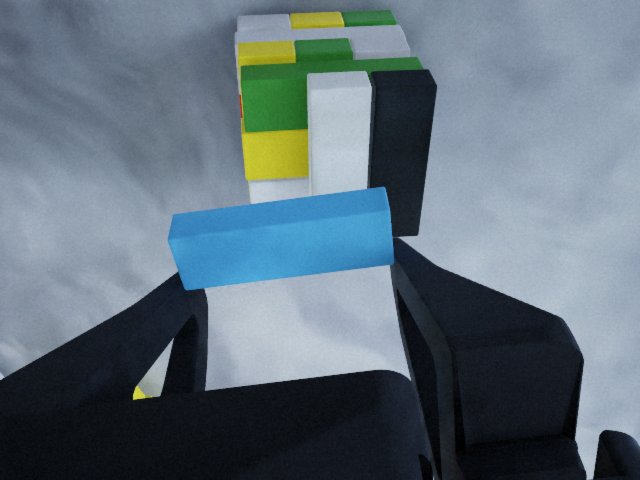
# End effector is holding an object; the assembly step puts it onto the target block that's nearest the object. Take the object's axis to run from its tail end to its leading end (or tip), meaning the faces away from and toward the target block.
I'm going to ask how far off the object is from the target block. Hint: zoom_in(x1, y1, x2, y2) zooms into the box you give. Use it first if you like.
zoom_in(130, 20, 470, 360)
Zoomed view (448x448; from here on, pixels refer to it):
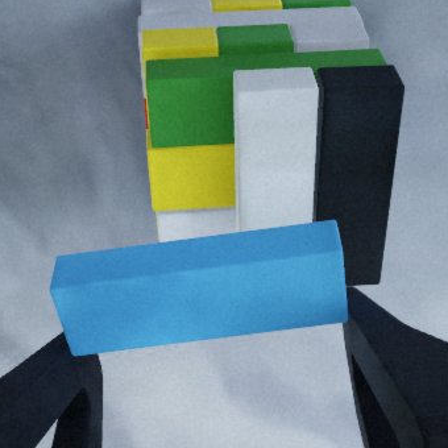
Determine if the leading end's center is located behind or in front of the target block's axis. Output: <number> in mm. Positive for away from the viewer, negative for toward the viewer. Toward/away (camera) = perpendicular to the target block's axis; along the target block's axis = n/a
-4.5
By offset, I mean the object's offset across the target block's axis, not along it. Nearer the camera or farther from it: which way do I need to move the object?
Farther from it.
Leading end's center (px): [202, 271]
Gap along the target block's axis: 39.1 mm
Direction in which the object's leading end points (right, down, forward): [-0.04, -0.62, 0.78]
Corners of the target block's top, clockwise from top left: [145, 149], [234, 143], [237, 207], [151, 213]
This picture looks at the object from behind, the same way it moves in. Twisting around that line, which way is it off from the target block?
Counterclockwise.
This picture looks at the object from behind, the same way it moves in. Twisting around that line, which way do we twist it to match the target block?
Clockwise.
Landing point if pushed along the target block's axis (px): [192, 162]
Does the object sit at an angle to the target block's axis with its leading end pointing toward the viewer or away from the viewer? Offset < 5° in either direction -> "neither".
neither
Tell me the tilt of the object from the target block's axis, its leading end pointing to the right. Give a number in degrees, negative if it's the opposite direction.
3
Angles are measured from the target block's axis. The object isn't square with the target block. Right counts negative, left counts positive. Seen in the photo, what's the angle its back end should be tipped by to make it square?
-3°
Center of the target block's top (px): [192, 179]
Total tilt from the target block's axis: 3°
